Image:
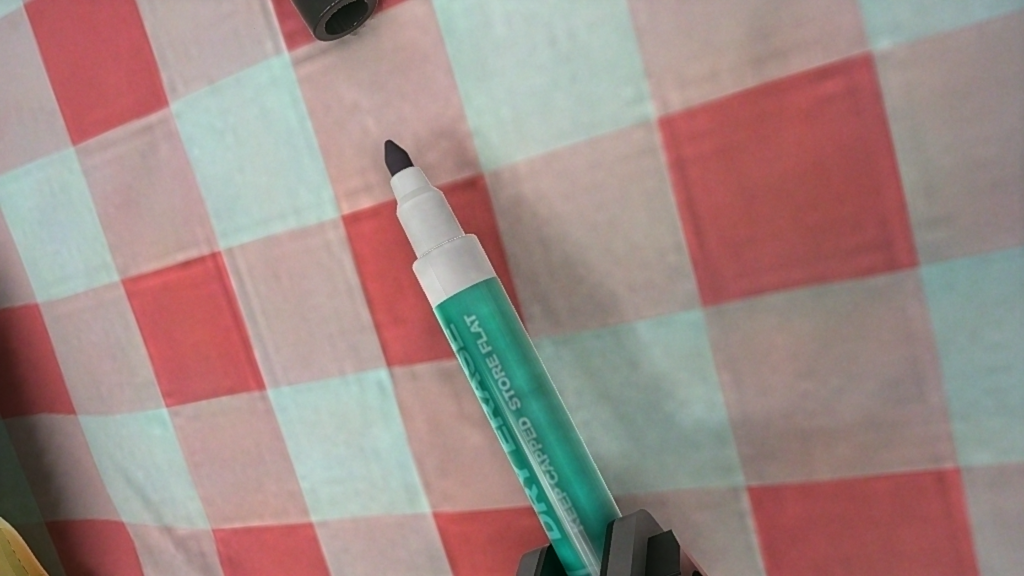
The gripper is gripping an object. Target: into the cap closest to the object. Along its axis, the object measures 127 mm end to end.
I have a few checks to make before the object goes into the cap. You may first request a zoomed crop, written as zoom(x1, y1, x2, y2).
zoom(150, 0, 510, 360)
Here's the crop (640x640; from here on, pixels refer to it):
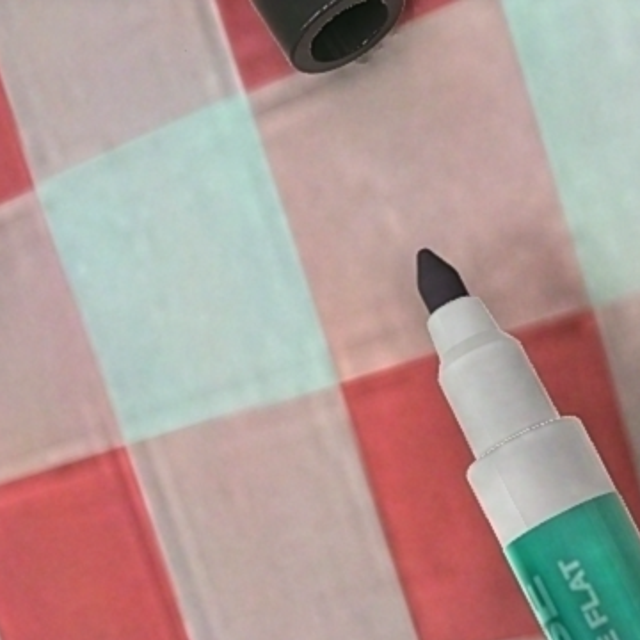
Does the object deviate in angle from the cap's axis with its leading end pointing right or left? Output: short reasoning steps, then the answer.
Leading end at (422, 250)
30 mm back along its center line: (536, 473)
If it were straight, that would be at (564, 460)
The difference has a component of 30.2 px left
At about 8.56 px/mm, that's 30.2 / 8.56 = 3.5 mm
Its tail end leans asin(3.5 / 30) = 7° that way, so its leading end points right
Answer: right
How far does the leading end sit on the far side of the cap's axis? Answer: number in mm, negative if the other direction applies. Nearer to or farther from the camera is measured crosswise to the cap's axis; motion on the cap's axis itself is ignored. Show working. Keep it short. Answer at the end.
Leading end at (422, 250), cap at (349, 31)
Gap along the axis ≈ 28.7 mm
Pushed straight in, it lands at (286, 50)
Its miss has a component of 19.7 px to the near side
Scale that way ≈ 3.74 px/mm
Offset = 19.7 / 3.74 = 5.3 mm
Answer: -5.3
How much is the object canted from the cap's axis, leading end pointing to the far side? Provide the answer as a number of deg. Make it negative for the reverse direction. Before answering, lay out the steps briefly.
If it were straight, the object would be seen about 75° from end-on
It's seen about 70° from end-on
Its tail end leans 75 - 70 = 5° to the near side, so its leading end points to the far side
Answer: 5
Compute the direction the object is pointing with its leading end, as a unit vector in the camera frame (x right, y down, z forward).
[-0.46, -0.88, 0.10]
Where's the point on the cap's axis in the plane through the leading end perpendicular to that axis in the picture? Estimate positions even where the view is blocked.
(481, 224)
